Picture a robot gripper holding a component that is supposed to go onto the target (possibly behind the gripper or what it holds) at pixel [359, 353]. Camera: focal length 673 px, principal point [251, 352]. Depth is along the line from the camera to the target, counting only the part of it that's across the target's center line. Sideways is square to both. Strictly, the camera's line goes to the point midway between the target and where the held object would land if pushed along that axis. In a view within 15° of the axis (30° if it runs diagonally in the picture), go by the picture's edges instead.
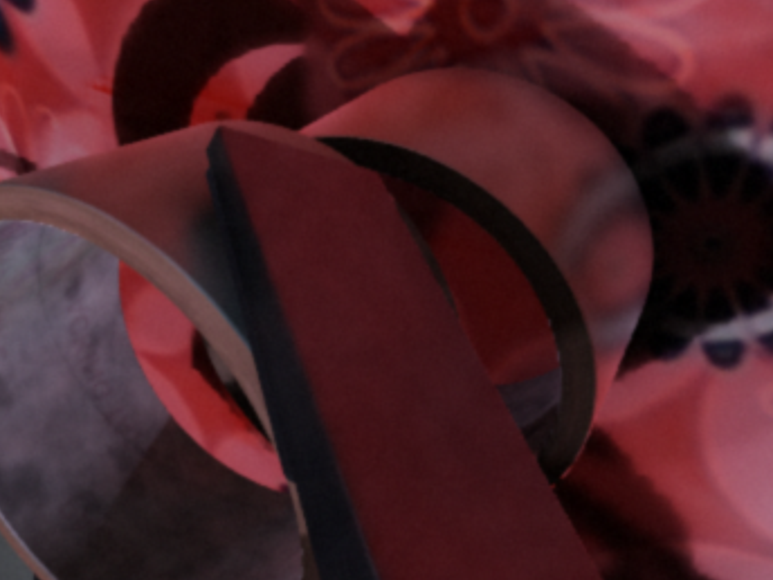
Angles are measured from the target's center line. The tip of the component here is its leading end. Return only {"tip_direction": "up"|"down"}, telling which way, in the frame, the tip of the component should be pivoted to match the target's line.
{"tip_direction": "up"}
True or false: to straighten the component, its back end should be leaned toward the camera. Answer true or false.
false
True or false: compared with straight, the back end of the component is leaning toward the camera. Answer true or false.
true
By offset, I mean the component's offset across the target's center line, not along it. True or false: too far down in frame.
False
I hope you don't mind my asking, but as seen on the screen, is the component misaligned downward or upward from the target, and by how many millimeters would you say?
Upward, 16.4 mm
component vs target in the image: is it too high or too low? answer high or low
high
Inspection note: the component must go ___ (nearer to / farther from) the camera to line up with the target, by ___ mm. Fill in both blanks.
Nearer to, 8.9 mm
